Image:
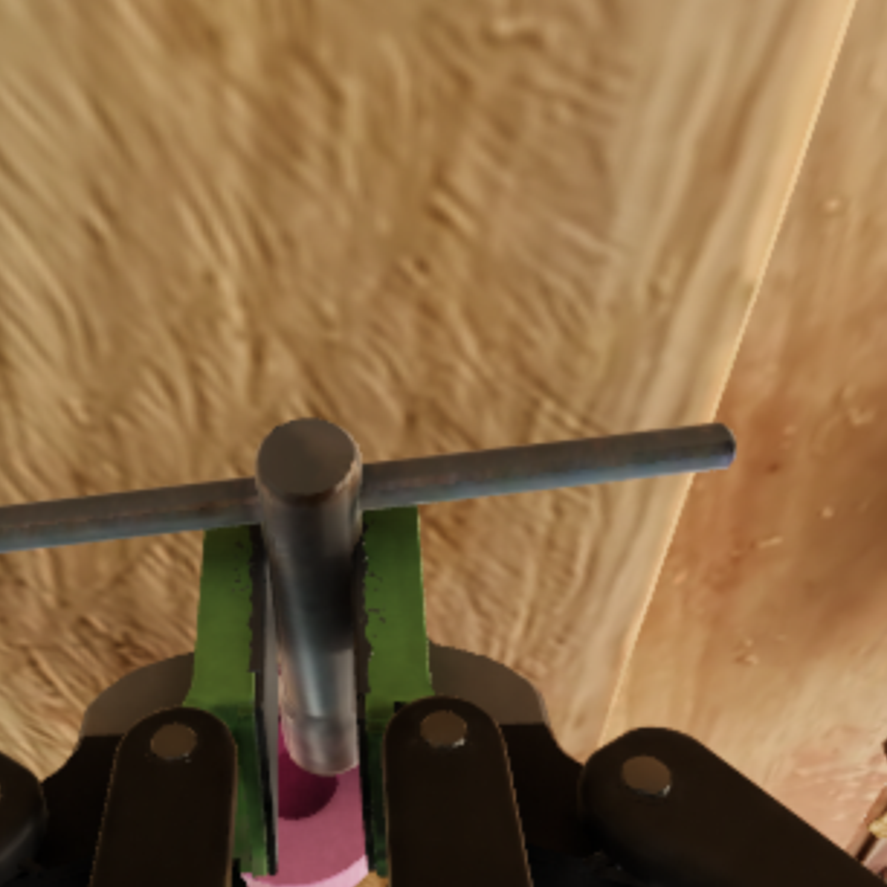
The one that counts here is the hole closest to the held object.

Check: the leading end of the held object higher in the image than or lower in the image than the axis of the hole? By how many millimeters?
higher, 5 mm
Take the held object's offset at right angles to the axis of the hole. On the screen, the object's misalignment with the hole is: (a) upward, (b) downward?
(a) upward
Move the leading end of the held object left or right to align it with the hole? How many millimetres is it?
left, 6 mm
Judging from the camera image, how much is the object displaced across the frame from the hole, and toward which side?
6 mm toward the right
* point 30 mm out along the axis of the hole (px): (286, 728)
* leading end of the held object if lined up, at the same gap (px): (293, 765)
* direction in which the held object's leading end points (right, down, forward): [0.05, 0.71, 0.71]
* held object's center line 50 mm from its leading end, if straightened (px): (324, 648)
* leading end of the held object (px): (327, 734)
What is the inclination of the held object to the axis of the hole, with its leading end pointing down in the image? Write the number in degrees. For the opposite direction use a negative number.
12
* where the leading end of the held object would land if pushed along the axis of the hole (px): (327, 737)
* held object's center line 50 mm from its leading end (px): (315, 575)
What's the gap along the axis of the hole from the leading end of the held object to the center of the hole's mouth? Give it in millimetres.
Can't tell exactly from nearly end-on: probably 0 to 15 mm. A side view would help.
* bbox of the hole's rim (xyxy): [247, 720, 340, 819]
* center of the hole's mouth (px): (293, 769)
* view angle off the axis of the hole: 11 degrees
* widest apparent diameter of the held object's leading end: 88 px
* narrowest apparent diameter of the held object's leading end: 86 px
